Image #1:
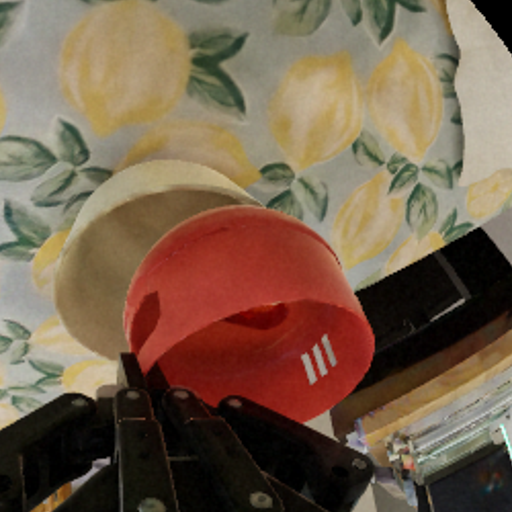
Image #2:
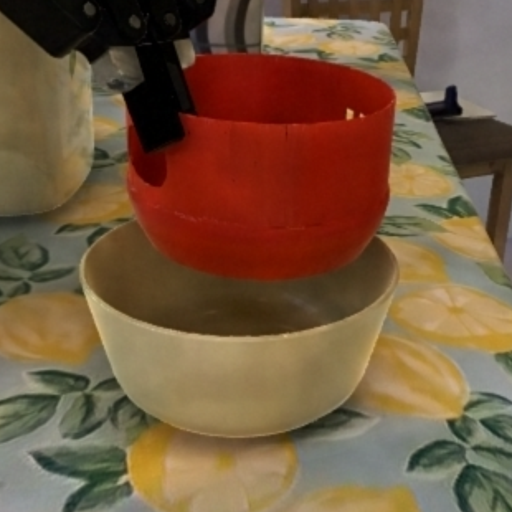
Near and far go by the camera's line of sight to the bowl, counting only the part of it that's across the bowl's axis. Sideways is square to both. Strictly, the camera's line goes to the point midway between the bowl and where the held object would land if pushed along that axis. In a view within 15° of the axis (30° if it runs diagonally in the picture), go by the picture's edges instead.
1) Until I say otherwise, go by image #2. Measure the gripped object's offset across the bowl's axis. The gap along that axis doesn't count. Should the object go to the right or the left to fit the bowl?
It should go to the left.
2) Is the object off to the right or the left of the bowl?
It's off to the right.
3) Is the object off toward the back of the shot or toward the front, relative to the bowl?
Toward the back
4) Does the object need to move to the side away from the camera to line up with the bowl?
No
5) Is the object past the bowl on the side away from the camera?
Yes
